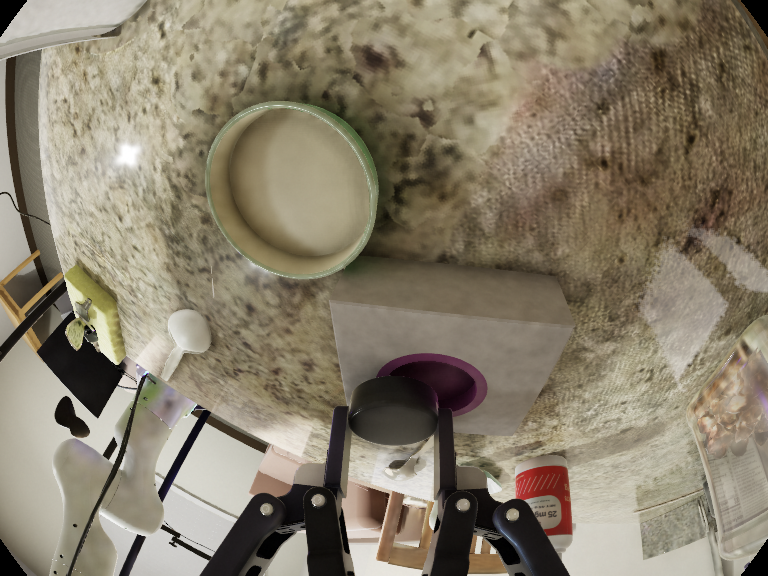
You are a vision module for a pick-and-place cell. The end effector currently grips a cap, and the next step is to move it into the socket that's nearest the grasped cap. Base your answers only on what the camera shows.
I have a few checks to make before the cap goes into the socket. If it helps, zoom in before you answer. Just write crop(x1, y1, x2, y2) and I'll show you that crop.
crop(260, 250, 520, 510)
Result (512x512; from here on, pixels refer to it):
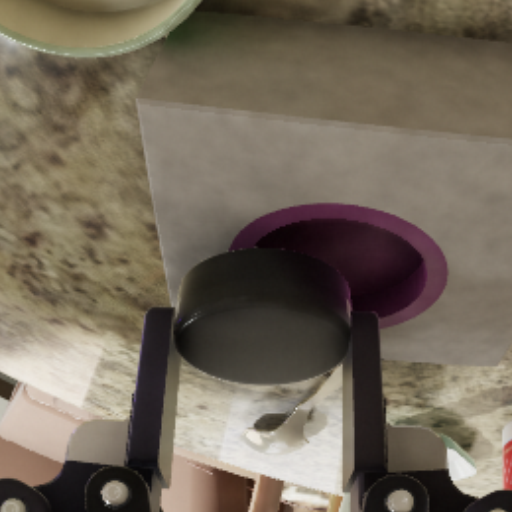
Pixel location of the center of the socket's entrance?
(336, 276)
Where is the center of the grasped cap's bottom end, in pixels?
(264, 297)
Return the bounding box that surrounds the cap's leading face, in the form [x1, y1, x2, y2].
[179, 246, 349, 338]
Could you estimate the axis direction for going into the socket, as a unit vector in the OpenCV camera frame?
[0.19, -0.59, 0.78]
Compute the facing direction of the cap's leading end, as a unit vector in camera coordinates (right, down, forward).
[0.04, -0.59, 0.81]
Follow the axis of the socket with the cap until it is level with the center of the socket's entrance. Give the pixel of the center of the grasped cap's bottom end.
(267, 282)
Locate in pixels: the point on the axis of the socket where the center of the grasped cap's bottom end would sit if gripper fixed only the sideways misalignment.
(334, 292)
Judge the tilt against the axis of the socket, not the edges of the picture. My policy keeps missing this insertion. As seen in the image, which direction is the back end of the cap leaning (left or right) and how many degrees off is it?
Right, 8 degrees
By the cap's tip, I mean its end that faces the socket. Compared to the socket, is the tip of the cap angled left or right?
Left.
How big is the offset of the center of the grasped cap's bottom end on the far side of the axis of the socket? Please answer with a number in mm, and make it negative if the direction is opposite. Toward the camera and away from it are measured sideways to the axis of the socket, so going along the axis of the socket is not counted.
6.5
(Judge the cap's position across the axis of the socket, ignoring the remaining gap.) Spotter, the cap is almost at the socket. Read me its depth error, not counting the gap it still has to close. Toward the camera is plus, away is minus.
-6.5 mm
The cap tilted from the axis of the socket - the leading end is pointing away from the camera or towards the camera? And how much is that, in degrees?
1° away
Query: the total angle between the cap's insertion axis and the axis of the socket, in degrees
8
